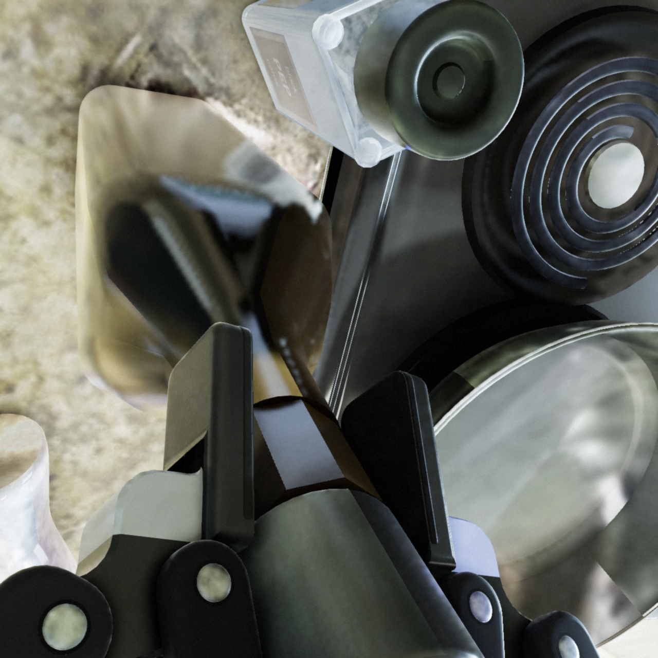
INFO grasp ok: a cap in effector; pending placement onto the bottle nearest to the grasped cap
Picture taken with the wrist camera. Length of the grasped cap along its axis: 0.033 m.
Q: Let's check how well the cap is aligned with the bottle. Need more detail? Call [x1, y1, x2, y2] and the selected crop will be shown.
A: [170, 358, 470, 658]
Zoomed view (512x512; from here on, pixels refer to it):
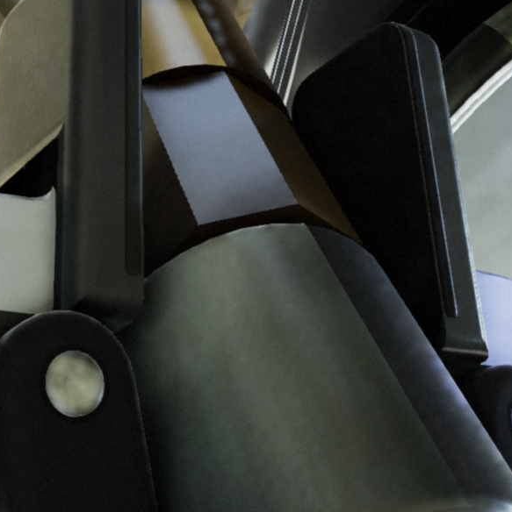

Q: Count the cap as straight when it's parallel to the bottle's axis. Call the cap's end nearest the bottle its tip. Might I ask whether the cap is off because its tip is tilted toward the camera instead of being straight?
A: Yes

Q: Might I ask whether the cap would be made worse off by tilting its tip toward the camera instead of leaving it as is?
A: Yes

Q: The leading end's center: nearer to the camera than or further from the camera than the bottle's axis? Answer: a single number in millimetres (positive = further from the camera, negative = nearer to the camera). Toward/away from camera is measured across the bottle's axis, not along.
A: 0

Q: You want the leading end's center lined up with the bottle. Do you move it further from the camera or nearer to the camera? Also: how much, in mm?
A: 0 mm
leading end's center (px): (239, 343)
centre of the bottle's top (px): (250, 310)
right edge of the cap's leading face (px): (381, 272)
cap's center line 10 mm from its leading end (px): (276, 423)
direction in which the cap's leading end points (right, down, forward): [-0.35, -0.45, 0.82]
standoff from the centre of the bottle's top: 3 mm
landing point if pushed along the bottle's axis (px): (230, 321)
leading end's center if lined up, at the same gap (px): (260, 332)
